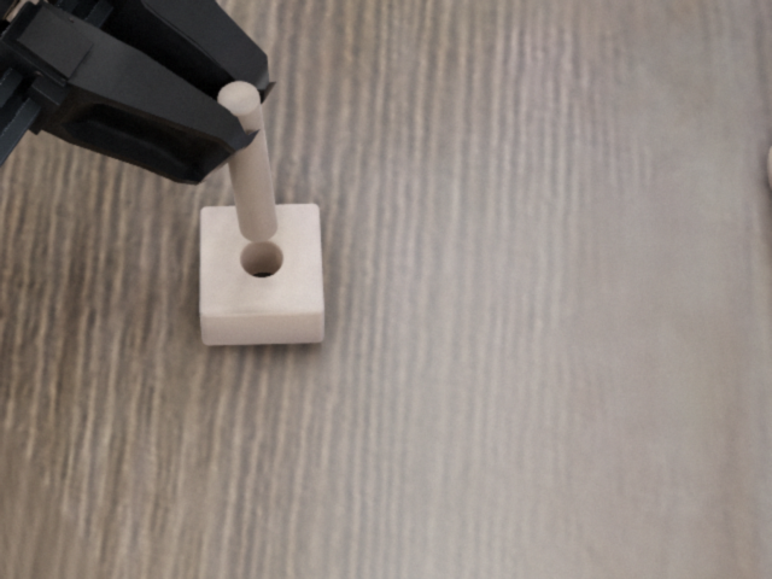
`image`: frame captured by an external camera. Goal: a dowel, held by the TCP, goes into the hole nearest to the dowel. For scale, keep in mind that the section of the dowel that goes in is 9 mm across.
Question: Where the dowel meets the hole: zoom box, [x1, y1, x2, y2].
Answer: [150, 120, 350, 320]
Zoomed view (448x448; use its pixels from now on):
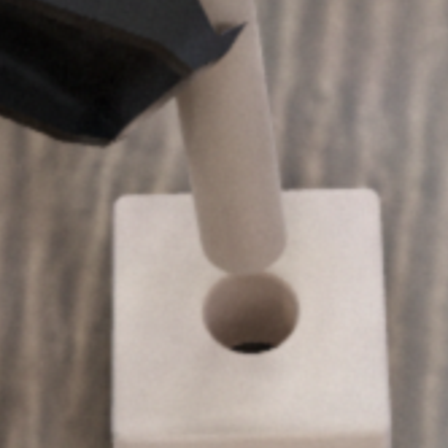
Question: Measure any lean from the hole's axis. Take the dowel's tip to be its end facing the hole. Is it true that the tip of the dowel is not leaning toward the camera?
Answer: No
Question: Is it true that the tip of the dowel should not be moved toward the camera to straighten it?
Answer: Yes
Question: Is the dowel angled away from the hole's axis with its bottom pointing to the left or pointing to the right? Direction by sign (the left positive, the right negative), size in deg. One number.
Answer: -3
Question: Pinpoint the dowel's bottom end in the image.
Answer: (244, 239)
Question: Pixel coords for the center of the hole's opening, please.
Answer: (250, 309)
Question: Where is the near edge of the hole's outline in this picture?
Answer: (252, 351)
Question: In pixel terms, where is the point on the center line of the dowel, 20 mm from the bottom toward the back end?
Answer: (229, 128)
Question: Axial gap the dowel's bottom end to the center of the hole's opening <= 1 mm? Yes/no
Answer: no
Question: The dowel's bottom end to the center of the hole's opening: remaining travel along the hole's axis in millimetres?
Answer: 14.6 mm
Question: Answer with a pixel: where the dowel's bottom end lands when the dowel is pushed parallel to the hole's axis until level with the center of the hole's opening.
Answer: (246, 311)
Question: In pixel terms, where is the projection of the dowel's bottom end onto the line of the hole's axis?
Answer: (248, 236)
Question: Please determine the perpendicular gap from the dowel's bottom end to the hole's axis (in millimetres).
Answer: 0.5 mm
